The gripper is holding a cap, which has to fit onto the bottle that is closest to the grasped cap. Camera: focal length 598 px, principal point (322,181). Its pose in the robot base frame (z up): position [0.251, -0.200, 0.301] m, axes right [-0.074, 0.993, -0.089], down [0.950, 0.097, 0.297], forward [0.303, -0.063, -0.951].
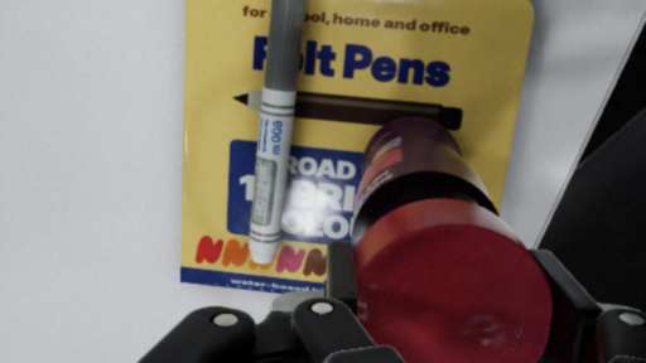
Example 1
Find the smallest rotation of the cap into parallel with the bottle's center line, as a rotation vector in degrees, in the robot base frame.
[3, 2, 0]

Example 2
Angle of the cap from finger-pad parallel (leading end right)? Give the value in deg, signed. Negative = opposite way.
1

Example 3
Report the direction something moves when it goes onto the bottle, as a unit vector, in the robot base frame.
[0.00, 0.00, -1.00]

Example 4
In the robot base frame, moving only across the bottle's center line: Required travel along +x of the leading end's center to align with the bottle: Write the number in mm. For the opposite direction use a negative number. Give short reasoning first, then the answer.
Move right ≈ -0.6 mm, along [-0.30, 0.95, 0.00]
Move farther from the camera ≈ 3.3 mm, along [0.95, 0.30, 0.00]
x: -0.6 × -0.3 + 3.3 × 0.95 = 3.3 mm
Answer: 3.3

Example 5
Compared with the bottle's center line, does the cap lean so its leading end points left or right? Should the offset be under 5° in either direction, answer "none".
none

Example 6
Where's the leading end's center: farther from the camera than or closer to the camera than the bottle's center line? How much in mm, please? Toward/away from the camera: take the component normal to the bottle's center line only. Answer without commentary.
3.3 mm closer

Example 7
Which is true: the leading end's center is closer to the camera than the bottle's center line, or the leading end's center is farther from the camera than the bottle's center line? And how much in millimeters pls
3.3 mm closer

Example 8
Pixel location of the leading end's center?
(437,285)

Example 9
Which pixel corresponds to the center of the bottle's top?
(429,257)

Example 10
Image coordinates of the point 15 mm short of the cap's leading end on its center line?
(446,312)

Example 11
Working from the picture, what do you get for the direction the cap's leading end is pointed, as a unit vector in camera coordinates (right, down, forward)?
[0.03, -0.27, 0.96]

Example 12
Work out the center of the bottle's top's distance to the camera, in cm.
19.0 cm

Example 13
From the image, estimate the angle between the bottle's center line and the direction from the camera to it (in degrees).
25

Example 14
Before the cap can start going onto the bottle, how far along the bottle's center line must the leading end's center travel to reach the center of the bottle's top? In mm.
25.1 mm

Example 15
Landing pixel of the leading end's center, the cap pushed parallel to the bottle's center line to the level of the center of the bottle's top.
(429,248)

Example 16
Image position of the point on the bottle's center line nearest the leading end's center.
(436,296)

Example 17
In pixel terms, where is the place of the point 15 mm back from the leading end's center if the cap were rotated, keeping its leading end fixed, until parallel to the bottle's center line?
(442,313)

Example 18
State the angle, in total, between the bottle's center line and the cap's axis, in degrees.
4
